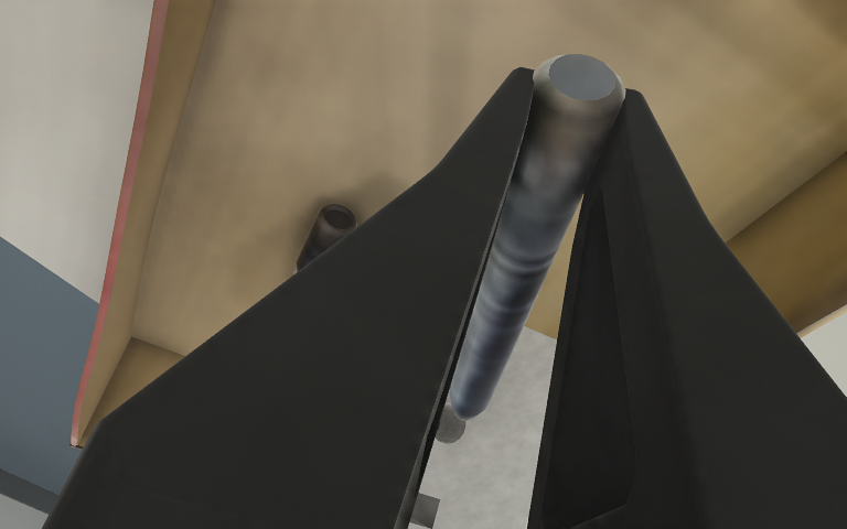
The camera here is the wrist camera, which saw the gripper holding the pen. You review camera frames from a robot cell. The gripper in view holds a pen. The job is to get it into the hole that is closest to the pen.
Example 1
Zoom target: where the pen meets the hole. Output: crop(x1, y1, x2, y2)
crop(380, 329, 580, 529)
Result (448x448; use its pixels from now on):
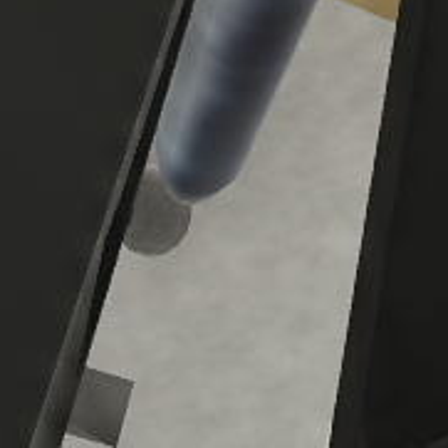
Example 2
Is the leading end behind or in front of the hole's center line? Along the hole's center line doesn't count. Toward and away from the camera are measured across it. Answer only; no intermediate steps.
Behind
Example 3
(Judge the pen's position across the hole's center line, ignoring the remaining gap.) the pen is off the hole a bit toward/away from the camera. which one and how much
away, 1.8 mm
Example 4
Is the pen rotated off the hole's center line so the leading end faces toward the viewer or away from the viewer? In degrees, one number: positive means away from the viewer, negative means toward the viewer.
20
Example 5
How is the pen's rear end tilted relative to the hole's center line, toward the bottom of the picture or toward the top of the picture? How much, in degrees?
Up, 17 deg
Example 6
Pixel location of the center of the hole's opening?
(151,210)
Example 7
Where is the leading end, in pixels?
(187,184)
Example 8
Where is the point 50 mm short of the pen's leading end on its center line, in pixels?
(232,58)
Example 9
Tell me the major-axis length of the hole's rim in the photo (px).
92 px
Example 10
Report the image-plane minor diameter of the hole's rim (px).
80 px
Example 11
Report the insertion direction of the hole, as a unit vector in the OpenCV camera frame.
[-0.37, 0.19, 0.91]
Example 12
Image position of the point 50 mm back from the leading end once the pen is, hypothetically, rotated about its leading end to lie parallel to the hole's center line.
(365,196)
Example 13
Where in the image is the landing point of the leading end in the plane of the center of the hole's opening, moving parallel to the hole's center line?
(164,183)
